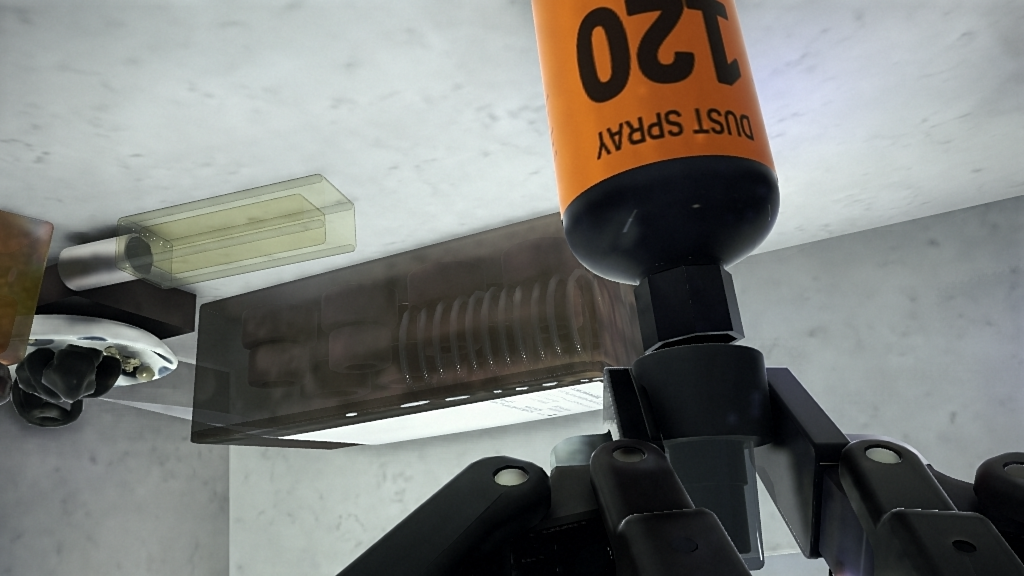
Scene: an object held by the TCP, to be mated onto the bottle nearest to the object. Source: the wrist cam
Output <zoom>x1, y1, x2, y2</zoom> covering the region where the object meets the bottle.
<zoom>550, 276, 850, 576</zoom>
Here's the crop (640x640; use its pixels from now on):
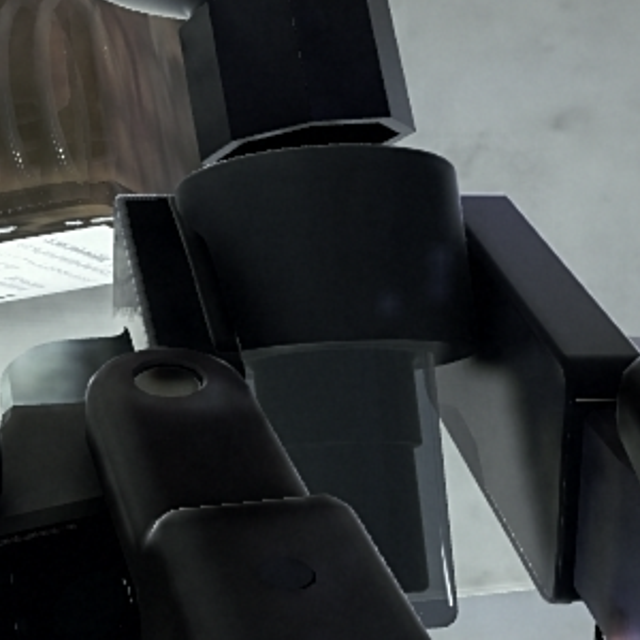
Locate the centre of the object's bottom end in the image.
(312, 178)
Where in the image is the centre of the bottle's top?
(306, 147)
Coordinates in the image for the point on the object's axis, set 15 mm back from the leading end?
(329, 337)
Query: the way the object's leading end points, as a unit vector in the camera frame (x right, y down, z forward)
[-0.02, -0.94, 0.34]
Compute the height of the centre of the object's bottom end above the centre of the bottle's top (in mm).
4
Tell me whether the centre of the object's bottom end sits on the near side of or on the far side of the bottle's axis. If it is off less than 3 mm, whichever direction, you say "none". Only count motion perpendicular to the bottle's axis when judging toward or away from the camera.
Near side
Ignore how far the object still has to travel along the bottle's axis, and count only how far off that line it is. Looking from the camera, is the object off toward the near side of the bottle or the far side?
Near side
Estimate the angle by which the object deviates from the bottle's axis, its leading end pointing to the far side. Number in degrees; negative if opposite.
2
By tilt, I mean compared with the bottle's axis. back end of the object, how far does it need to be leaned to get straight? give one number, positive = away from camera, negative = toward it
+2°
